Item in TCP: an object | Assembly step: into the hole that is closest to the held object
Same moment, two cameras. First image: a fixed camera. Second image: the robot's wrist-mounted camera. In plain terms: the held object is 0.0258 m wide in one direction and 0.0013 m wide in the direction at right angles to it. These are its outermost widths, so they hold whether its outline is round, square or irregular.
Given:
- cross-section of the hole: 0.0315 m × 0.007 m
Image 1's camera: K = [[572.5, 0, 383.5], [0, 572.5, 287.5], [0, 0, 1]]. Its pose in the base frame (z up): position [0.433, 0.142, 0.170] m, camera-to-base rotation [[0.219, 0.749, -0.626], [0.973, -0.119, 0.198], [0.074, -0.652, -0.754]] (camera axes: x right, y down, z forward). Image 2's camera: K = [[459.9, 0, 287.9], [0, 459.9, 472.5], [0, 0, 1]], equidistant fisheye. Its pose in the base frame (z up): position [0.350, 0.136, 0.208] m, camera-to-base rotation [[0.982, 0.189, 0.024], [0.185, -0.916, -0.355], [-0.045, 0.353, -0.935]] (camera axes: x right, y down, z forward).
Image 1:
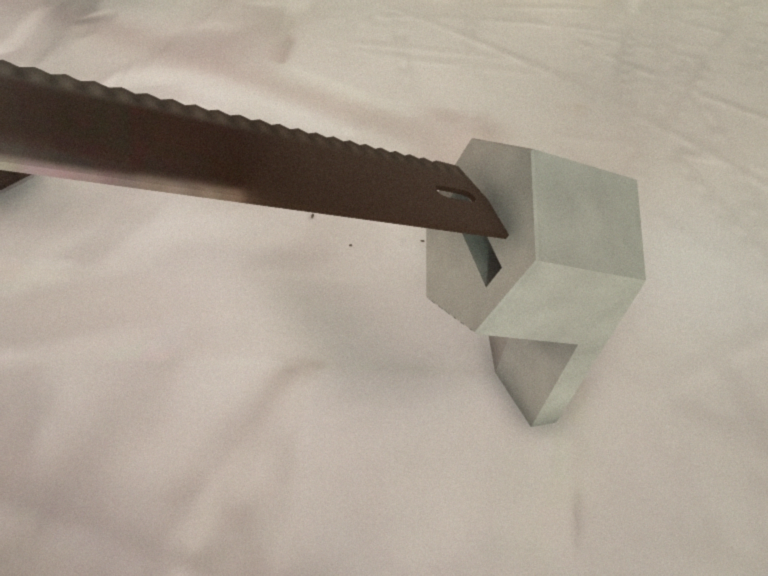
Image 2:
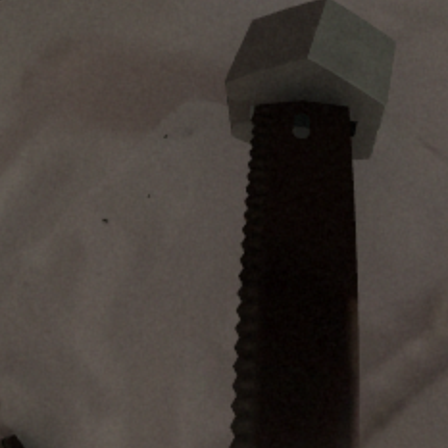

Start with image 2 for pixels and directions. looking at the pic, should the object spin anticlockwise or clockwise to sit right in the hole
clockwise
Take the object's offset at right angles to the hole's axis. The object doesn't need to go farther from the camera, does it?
Yes, it does.
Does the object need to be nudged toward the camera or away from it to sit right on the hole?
Away from it
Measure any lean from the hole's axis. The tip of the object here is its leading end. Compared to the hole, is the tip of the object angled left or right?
Left.
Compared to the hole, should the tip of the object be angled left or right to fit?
Right.
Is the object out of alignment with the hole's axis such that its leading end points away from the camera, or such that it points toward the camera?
Away
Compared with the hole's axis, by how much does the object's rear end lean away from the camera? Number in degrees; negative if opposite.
-5
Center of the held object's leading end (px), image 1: (486, 201)
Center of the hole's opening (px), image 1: (472, 231)
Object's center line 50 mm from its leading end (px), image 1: (301, 167)
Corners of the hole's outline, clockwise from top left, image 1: (460, 181), (502, 267), (486, 287), (447, 201)
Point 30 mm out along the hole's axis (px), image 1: (365, 210)
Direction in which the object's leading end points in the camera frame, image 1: [0.81, 0.04, 0.59]
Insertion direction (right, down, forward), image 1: [0.88, 0.12, 0.45]
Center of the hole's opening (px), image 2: (302, 119)
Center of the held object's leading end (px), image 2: (302, 102)
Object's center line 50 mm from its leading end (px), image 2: (299, 241)
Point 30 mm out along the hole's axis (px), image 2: (282, 195)
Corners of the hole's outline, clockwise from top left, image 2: (249, 105), (357, 122), (354, 136), (250, 120)
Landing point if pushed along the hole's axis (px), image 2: (303, 98)
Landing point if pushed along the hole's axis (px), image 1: (491, 203)
